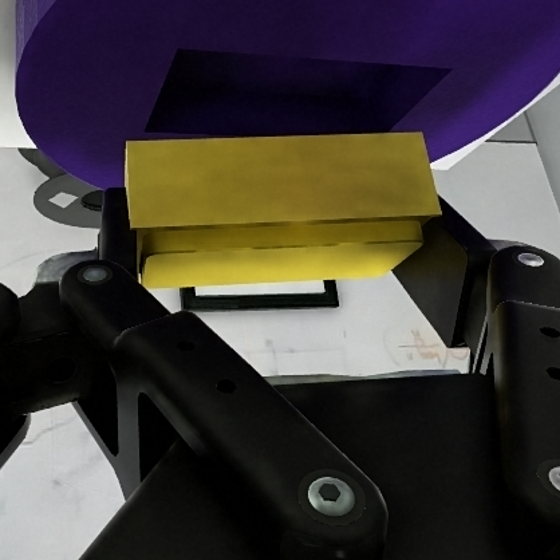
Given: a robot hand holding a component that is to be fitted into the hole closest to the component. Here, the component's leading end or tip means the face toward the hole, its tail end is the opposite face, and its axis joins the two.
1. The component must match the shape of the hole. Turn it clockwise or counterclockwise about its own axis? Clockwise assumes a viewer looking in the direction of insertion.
clockwise
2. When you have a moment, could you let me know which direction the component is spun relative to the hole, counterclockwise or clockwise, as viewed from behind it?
Counterclockwise
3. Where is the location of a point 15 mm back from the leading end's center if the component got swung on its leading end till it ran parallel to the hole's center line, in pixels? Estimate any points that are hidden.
[272, 228]
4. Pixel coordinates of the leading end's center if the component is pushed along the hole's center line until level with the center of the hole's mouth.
[251, 103]
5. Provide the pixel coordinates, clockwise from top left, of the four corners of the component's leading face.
[125, 140], [422, 131], [371, 190], [124, 200]
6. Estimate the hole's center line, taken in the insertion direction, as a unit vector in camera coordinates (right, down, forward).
[-0.09, -0.91, 0.40]
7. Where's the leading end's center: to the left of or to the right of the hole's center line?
left
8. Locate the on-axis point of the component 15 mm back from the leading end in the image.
[270, 229]
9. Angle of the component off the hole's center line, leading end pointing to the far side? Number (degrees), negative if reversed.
-1
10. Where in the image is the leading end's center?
[262, 168]
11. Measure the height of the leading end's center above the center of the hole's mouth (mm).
17.7
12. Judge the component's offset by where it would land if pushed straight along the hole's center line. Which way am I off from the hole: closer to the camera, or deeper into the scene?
Closer to the camera.
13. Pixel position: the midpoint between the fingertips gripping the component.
[258, 210]
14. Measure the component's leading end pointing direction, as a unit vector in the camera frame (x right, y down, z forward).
[-0.07, -0.92, 0.38]
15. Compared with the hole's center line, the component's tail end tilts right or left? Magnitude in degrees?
1° left
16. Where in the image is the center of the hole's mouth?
[292, 101]
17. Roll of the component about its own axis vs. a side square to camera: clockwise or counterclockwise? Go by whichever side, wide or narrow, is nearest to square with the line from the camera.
clockwise
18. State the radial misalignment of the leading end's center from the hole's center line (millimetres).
10.0
